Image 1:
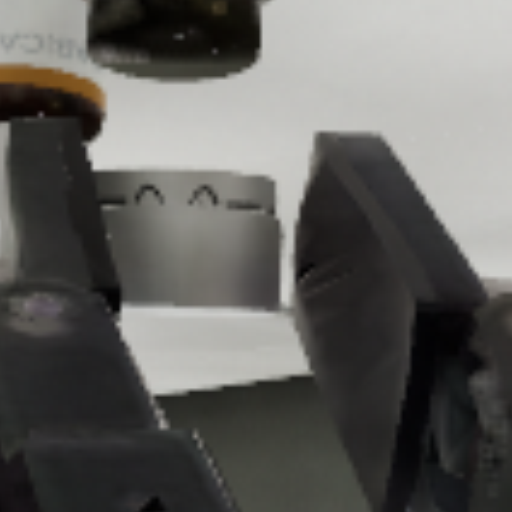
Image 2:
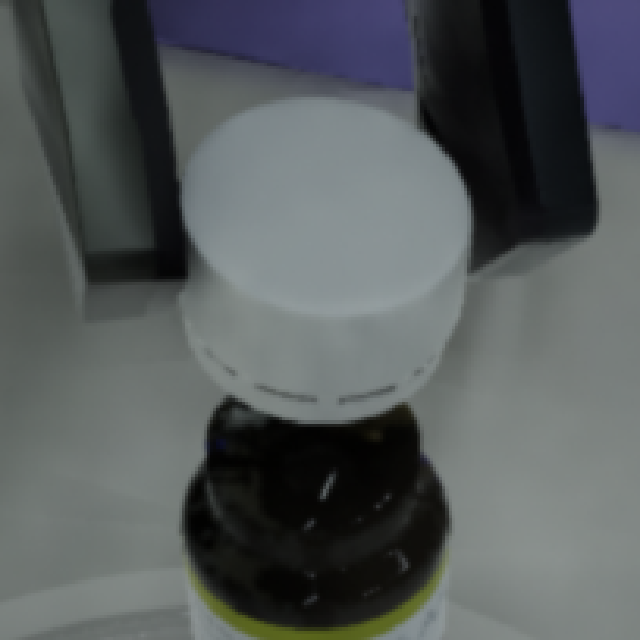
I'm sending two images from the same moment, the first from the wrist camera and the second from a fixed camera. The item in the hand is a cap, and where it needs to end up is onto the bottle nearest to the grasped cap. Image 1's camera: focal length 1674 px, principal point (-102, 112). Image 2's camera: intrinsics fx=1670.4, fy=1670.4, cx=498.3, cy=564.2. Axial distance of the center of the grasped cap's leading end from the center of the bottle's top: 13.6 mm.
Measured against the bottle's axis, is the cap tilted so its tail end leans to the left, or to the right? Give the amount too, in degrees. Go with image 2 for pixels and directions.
right, 4°

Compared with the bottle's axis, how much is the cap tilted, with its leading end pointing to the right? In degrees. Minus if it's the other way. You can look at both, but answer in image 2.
-4

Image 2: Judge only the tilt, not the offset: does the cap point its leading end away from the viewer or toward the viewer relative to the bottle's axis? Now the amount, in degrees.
away, 9°

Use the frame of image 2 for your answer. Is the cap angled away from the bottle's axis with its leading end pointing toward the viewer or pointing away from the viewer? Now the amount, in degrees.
away, 9°

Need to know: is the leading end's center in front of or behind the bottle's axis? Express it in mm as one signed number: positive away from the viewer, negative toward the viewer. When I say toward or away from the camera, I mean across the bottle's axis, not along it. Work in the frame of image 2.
0
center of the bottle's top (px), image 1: (172, 53)
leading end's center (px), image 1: (174, 178)
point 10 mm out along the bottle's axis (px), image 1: (169, 145)
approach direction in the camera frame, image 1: [0.08, -0.95, 0.30]
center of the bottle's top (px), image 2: (313, 439)
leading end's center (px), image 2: (316, 318)
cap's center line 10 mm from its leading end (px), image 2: (324, 232)
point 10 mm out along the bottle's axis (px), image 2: (311, 354)
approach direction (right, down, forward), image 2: [-0.07, 0.63, 0.78]
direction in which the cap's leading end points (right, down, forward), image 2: [-0.15, 0.50, 0.85]
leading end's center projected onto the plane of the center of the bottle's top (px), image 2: (319, 436)
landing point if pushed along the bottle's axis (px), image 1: (178, 53)

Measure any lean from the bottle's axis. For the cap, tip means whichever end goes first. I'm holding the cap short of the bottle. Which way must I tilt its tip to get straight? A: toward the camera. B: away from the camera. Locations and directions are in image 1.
B

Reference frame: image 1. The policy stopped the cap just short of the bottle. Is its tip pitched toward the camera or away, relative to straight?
Its tip is pitched toward the camera.

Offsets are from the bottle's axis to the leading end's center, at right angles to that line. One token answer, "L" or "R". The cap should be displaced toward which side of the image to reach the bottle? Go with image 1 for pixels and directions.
L

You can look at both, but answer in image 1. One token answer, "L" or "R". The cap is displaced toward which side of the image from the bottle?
R
